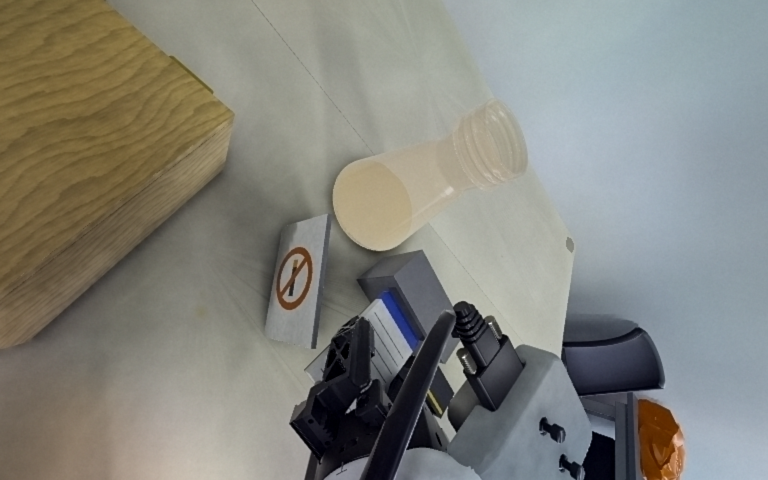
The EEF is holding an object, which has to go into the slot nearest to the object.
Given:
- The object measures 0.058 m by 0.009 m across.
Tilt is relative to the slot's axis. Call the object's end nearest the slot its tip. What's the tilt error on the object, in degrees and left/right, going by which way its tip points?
2° left
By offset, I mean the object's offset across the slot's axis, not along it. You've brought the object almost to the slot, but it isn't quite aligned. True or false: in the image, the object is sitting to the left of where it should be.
True
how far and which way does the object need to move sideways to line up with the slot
3.0 mm right
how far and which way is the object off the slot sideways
3.0 mm left
